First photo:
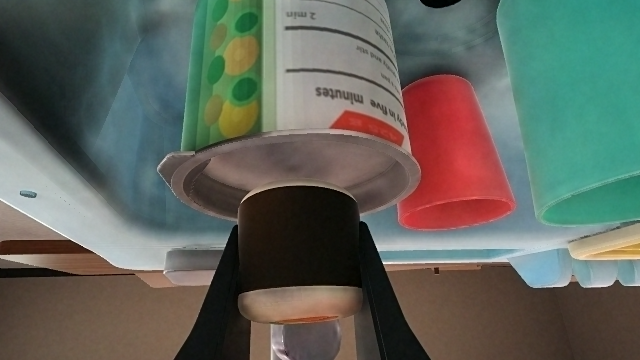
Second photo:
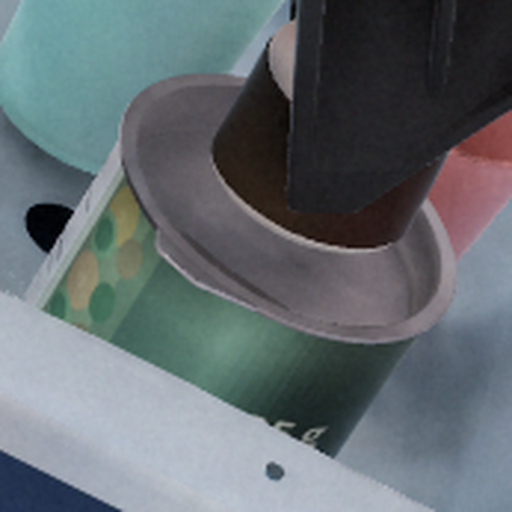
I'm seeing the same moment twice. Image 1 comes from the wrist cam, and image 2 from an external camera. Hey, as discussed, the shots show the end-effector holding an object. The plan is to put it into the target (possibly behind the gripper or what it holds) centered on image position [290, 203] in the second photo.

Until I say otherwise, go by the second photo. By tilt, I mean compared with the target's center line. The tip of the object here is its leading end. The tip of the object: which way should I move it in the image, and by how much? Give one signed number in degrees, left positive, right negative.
2.5°
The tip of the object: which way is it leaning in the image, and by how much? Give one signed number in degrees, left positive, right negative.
-2.5°
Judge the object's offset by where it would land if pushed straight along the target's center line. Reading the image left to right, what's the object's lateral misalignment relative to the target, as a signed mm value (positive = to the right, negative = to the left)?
+2 mm
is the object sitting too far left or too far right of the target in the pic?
too far right
